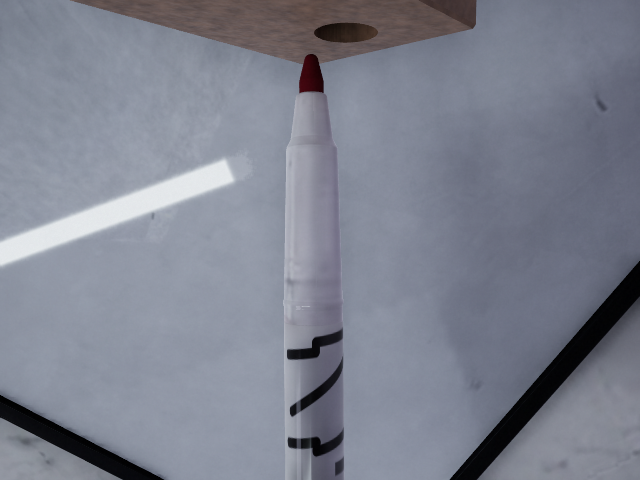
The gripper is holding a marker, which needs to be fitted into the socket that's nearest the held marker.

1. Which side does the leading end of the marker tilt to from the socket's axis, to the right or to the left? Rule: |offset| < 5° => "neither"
neither
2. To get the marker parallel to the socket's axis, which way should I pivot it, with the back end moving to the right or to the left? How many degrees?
1° left
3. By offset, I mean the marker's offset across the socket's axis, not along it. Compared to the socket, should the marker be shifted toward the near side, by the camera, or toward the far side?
Toward the near side, 2 mm.
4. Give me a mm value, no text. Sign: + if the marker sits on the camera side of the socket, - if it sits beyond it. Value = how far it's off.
-2
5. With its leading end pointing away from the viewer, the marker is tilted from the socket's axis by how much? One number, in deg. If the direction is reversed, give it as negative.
+4
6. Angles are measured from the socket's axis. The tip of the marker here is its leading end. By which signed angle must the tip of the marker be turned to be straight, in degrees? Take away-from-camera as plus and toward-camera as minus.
-4°
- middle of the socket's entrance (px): (345, 33)
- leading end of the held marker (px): (311, 54)
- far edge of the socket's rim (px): (344, 42)
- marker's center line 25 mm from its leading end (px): (312, 215)
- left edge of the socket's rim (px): (313, 33)
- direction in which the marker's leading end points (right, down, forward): [-0.01, -1.00, -0.01]
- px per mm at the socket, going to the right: 6.6
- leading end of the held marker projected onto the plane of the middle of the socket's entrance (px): (311, 36)
